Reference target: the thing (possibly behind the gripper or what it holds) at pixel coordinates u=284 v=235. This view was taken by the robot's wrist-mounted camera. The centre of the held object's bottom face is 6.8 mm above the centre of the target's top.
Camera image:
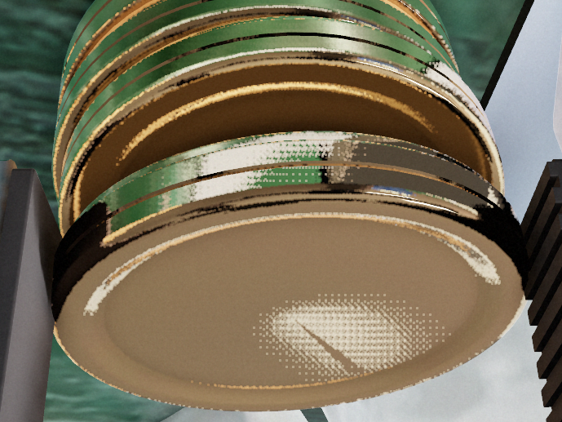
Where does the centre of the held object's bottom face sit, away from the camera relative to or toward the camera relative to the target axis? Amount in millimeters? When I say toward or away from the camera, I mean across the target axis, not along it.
0 mm
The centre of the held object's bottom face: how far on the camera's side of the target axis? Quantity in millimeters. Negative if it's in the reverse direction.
0
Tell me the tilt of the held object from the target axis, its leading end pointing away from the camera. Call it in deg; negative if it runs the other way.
-10
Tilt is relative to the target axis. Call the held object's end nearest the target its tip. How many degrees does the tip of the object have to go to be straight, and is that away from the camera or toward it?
10°, away from the camera
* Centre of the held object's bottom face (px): [286, 267]
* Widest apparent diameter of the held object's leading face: 450 px
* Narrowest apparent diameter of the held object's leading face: 224 px
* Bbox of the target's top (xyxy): [58, 56, 506, 358]
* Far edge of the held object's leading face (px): [296, 356]
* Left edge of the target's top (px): [64, 257]
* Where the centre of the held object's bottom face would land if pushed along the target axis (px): [283, 235]
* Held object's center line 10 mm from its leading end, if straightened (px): [292, 317]
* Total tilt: 10 degrees
